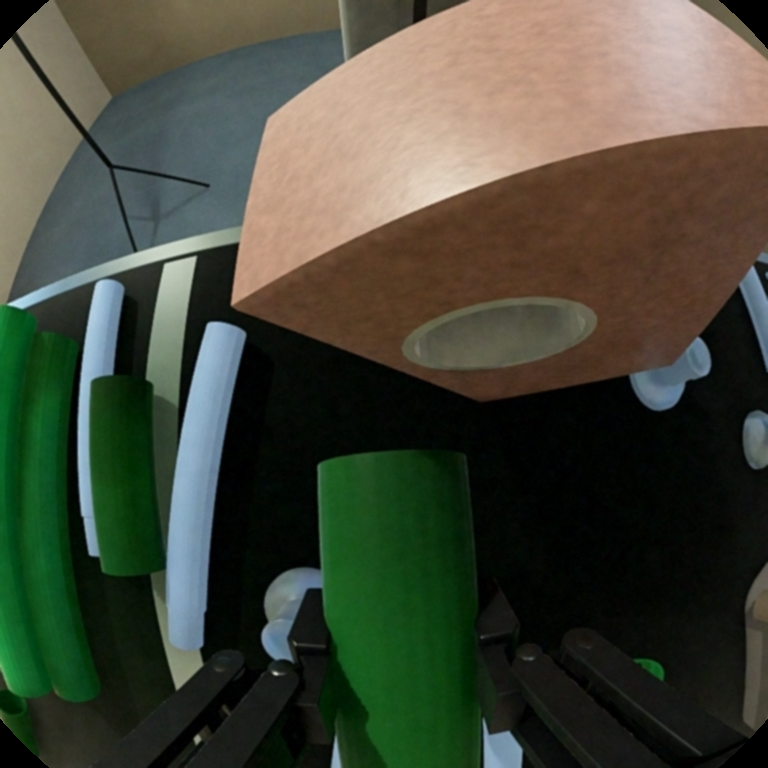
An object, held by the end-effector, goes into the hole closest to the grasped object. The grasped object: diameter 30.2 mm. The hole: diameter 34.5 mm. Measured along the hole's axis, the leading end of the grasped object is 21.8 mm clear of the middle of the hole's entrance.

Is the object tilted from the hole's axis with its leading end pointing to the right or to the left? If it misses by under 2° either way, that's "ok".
ok
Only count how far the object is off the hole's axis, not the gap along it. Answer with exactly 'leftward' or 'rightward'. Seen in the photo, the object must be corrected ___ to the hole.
rightward
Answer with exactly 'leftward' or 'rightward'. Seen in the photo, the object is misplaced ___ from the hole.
leftward
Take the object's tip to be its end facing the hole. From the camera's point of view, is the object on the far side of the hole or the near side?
The far side
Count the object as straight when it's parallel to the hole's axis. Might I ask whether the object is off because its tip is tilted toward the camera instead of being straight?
No
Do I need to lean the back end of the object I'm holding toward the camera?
No.
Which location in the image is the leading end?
(392, 464)
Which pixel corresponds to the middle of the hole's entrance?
(500, 342)
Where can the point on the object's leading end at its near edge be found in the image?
(375, 451)
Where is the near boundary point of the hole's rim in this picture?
(514, 305)
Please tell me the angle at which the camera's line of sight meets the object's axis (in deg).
81.2
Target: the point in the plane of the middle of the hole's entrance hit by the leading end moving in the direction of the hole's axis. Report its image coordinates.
(385, 363)
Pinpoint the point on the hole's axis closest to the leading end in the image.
(515, 452)
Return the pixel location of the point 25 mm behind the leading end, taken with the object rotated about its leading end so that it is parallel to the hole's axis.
(399, 580)
